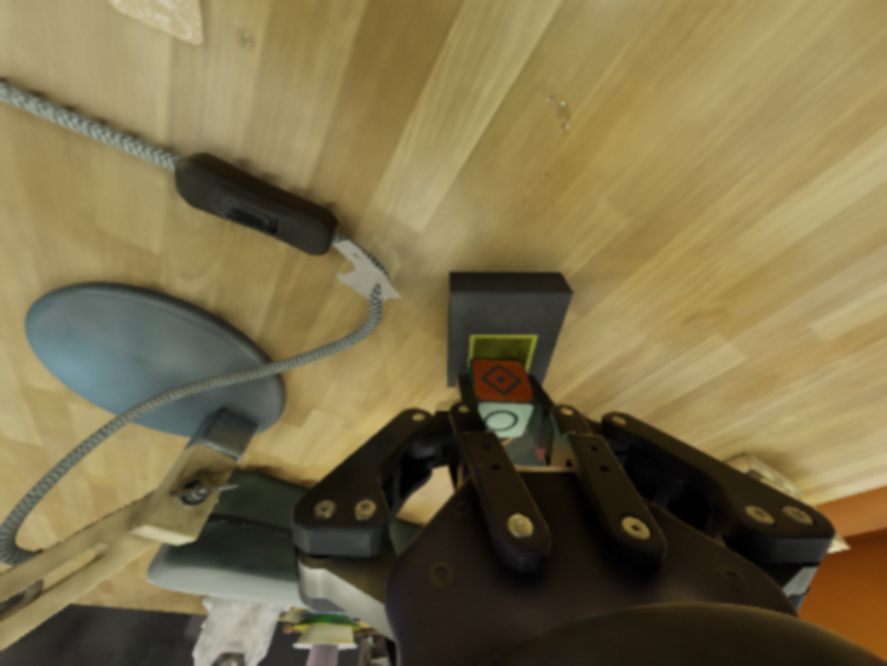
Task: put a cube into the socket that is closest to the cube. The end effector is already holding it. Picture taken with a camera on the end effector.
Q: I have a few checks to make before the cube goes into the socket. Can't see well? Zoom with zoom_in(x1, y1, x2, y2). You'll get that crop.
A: zoom_in(410, 290, 590, 470)
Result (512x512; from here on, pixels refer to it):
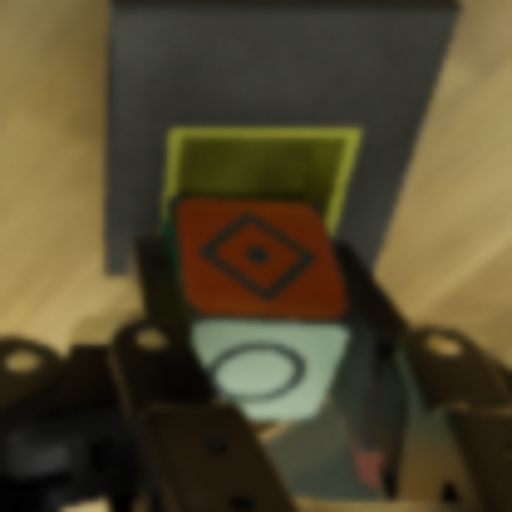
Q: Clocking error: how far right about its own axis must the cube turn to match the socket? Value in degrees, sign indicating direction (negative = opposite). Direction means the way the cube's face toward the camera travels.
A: -3.9
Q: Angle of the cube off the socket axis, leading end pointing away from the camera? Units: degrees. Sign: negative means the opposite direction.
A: 0.9
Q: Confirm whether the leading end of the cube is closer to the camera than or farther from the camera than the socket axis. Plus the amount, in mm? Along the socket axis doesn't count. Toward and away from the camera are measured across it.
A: 6 mm farther
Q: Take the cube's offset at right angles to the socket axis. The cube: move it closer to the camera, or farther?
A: Closer
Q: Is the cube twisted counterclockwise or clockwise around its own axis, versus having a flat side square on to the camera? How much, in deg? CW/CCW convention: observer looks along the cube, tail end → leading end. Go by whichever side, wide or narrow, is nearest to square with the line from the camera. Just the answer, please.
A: 17.7° clockwise
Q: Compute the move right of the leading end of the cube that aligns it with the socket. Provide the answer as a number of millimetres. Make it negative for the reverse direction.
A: 6
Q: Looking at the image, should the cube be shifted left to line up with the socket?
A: No
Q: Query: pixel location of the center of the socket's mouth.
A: (253,196)
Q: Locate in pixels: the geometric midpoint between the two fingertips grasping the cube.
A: (237,283)
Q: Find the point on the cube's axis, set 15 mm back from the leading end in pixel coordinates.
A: (242,309)
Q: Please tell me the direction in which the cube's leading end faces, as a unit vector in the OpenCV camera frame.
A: [-0.02, -0.62, 0.78]
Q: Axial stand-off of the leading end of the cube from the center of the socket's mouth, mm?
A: 8 mm
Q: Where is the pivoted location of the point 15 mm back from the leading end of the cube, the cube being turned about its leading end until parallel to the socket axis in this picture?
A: (241,310)
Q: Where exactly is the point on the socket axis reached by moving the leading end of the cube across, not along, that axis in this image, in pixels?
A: (259,225)
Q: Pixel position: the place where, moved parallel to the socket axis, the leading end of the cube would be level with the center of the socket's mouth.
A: (226,221)
